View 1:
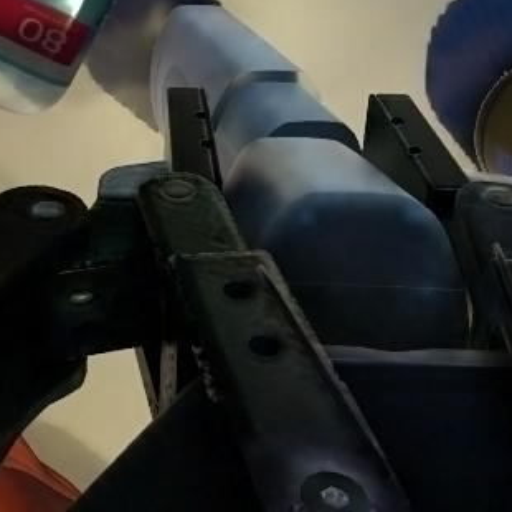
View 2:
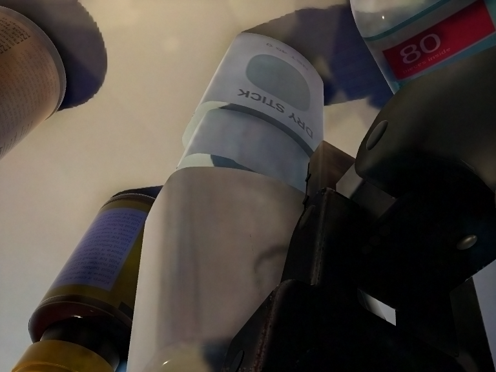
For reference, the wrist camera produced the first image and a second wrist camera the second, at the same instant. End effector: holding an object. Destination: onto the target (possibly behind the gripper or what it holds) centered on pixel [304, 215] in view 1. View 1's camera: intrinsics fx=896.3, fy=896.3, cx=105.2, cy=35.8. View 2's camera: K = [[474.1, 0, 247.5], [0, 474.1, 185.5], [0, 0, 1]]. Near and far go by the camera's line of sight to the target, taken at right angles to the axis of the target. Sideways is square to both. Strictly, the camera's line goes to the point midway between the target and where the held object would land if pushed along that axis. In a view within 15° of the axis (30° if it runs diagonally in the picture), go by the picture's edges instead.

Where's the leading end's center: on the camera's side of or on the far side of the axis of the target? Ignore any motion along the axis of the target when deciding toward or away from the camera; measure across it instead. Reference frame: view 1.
camera's side
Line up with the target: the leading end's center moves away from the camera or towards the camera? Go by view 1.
away
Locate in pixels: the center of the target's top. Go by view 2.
(240, 207)
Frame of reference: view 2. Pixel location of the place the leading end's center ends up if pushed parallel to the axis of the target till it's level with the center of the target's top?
(259, 184)
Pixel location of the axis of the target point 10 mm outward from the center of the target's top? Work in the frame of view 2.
(234, 231)
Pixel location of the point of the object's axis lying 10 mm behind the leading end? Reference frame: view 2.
(255, 264)
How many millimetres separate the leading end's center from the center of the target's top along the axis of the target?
20.4 mm
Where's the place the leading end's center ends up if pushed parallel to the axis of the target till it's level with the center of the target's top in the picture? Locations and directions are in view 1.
(258, 213)
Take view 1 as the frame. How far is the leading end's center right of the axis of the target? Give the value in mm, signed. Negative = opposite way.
-7.2
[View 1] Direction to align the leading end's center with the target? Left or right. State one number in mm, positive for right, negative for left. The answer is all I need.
+7.2
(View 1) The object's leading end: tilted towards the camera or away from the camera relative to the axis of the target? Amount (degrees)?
14° away
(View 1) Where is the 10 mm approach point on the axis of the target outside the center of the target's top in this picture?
(321, 238)
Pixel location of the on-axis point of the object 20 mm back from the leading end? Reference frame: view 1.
(314, 302)
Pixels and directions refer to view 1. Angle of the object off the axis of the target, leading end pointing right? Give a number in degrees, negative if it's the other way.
0
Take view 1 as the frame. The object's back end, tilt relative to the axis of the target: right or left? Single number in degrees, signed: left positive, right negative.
0
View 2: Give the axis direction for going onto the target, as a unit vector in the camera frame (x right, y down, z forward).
[0.13, -0.56, 0.82]
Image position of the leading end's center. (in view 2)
(249, 234)
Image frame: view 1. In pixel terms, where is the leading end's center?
(291, 263)
